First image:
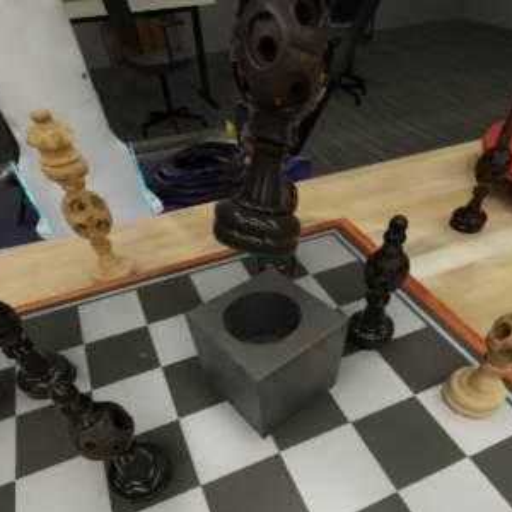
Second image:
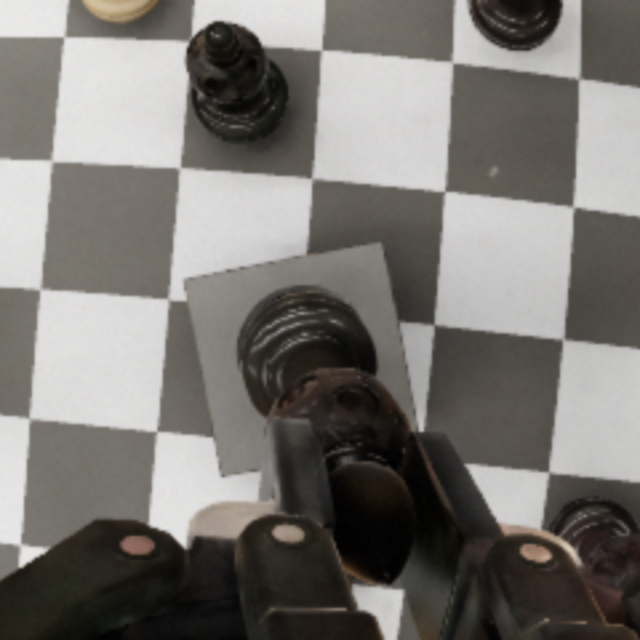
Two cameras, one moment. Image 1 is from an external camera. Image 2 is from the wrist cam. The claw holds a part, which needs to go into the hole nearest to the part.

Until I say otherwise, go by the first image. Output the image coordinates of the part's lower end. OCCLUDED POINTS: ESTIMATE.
[254, 244]
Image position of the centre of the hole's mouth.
[261, 315]
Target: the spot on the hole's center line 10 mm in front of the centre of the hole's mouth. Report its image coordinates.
[260, 296]
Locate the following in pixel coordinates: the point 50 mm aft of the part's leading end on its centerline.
[288, 32]
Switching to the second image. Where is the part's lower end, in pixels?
[303, 353]
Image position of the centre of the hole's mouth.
[304, 354]
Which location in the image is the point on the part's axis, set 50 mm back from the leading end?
[338, 455]
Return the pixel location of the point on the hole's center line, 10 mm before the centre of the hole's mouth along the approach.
[303, 354]
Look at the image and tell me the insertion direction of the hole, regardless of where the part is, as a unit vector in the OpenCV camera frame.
[0.17, -0.09, 0.98]
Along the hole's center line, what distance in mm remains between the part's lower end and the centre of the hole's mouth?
32 mm
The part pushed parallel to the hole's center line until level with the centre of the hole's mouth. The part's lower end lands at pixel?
[305, 352]
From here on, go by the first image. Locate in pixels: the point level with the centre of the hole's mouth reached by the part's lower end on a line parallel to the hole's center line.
[260, 316]
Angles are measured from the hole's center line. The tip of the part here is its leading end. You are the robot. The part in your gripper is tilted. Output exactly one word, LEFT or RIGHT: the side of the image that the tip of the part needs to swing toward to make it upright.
RIGHT
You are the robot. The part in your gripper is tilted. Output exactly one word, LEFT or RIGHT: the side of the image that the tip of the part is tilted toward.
LEFT
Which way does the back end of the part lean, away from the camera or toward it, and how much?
Away from the camera, 16.0 degrees.
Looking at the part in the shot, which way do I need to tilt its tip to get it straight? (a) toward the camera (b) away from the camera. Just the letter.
b
